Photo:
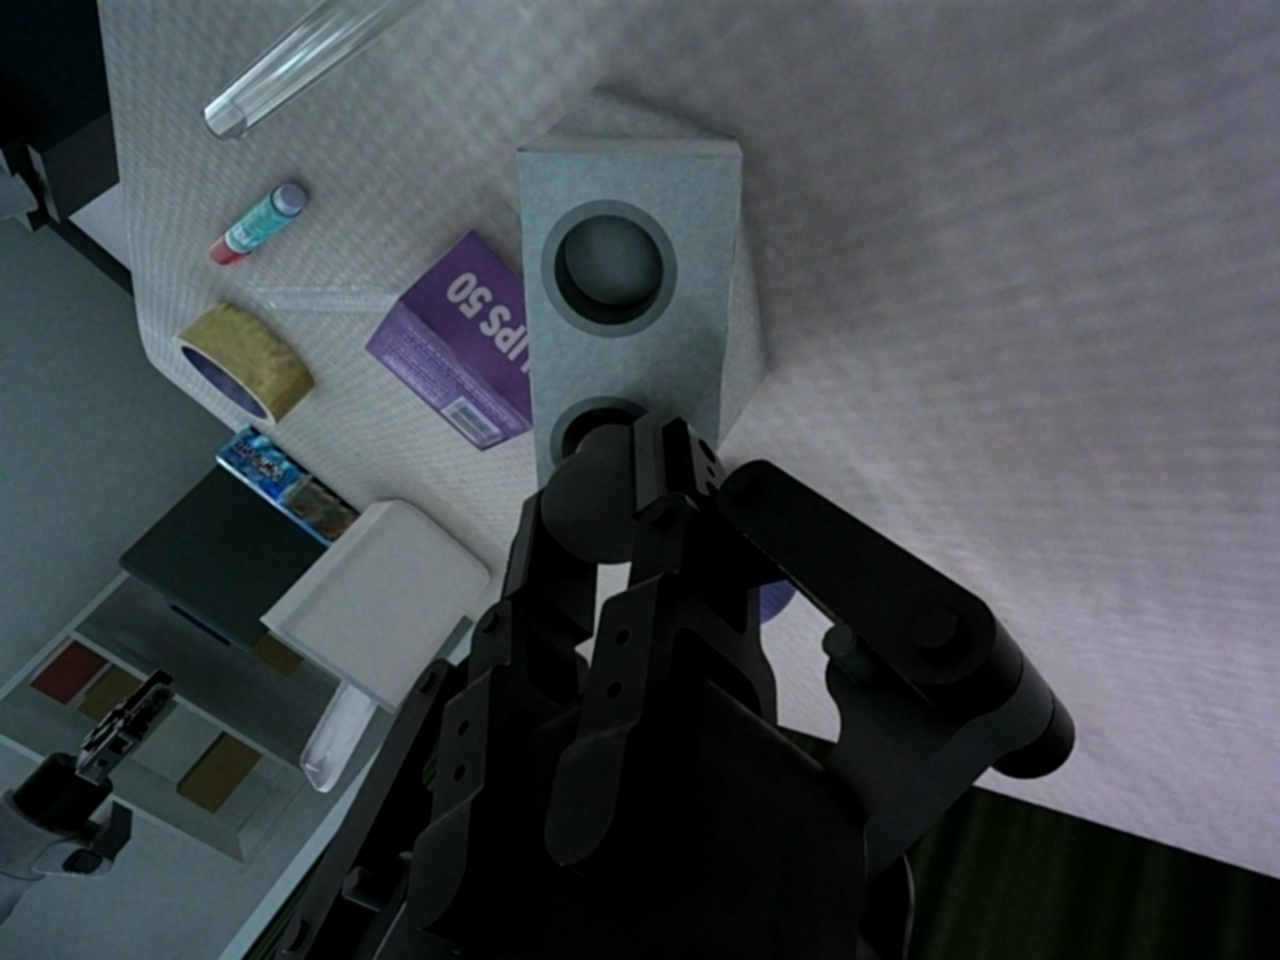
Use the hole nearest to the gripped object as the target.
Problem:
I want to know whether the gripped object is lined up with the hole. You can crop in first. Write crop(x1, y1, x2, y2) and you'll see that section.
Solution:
crop(530, 360, 730, 560)
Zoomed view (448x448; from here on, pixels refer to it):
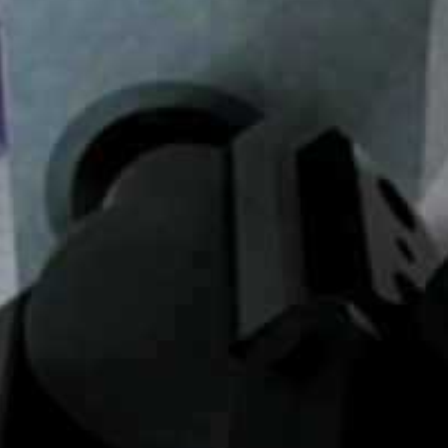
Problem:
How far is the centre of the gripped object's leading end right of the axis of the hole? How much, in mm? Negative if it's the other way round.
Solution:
+2
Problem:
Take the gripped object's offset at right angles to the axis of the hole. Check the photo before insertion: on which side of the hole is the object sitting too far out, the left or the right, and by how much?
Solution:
The right, 2 mm
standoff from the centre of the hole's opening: 3 mm
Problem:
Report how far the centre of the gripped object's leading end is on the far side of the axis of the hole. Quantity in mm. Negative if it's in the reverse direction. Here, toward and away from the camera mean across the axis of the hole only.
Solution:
0
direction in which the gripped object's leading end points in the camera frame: [0.07, -0.51, 0.86]
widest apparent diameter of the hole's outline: 214 px
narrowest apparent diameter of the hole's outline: 185 px
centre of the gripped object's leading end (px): [193, 220]
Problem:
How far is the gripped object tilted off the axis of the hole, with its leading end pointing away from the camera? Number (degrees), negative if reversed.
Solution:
0
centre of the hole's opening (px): [176, 203]
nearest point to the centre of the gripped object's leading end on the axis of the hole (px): [174, 215]
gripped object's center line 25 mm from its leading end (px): [169, 333]
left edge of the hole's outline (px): [71, 181]
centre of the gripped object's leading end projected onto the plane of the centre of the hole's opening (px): [196, 208]
